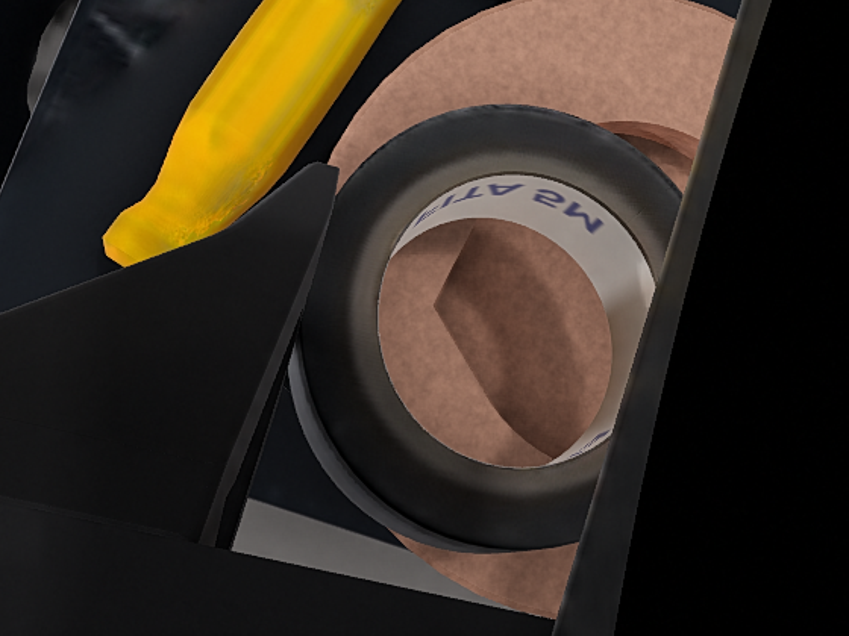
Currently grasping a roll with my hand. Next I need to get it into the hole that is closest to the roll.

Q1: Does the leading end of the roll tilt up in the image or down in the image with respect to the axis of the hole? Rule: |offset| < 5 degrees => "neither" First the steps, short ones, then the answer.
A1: Leading end at [474, 347]
10 mm back along its center line: [490, 333]
If it were straight, that would be at [488, 348]
The difference has a component of 14.3 px up in the image
At about 8.79 px/mm, that's 14.3 / 8.79 = 1.6 mm
Its back end leans asin(1.6 / 10) = 9° that way, so its leading end points down in the image
Answer: Down
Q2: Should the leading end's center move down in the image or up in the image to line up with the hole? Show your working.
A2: Leading end at [474, 347], hole at [619, 297]
Gap along the axis ≈ 20.7 mm
Pushed straight in, it lands at [450, 346]
Its miss has a component of 49.0 px down in the image
Scale that way ≈ 7.2 px/mm
Offset = 49.0 / 7.2 = 6.8 mm
Answer: Up
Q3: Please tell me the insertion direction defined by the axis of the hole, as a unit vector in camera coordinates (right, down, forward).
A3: [-0.19, 0.10, 0.98]
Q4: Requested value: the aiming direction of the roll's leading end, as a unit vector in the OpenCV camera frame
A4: [-0.22, 0.26, 0.94]
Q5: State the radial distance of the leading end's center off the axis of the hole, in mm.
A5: 25.0
